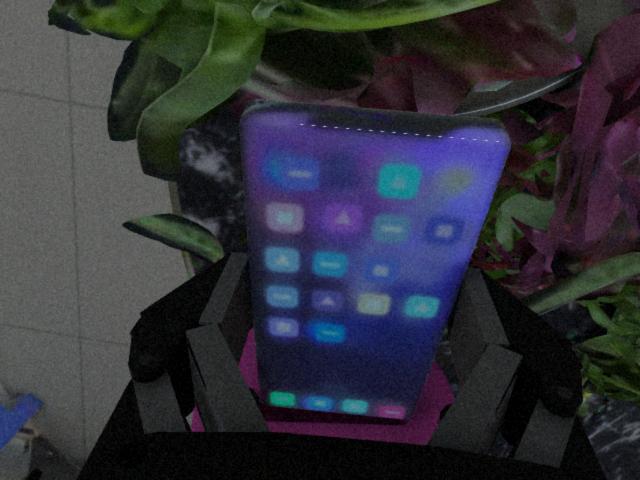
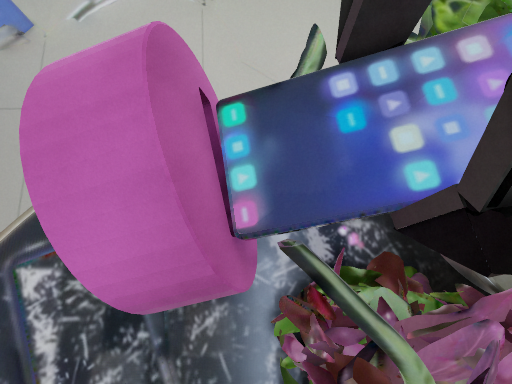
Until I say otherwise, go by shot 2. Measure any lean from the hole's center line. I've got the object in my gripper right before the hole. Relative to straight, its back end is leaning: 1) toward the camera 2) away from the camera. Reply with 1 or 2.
1
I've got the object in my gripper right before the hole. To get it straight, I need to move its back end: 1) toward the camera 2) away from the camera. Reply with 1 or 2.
2
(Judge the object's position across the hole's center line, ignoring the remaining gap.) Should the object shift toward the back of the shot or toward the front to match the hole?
Toward the back
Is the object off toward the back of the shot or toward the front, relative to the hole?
Toward the front
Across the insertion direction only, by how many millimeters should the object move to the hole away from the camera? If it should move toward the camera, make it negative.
+2 mm
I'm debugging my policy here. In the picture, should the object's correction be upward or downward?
Upward
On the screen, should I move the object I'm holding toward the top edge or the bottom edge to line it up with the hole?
top
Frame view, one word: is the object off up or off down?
down
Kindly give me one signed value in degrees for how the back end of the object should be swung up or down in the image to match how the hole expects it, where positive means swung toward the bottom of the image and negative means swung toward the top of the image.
-3°
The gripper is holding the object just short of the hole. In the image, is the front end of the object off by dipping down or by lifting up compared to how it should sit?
up
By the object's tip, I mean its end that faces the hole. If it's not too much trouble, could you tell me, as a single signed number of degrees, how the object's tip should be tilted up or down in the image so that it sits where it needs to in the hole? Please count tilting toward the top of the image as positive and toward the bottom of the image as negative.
-3°
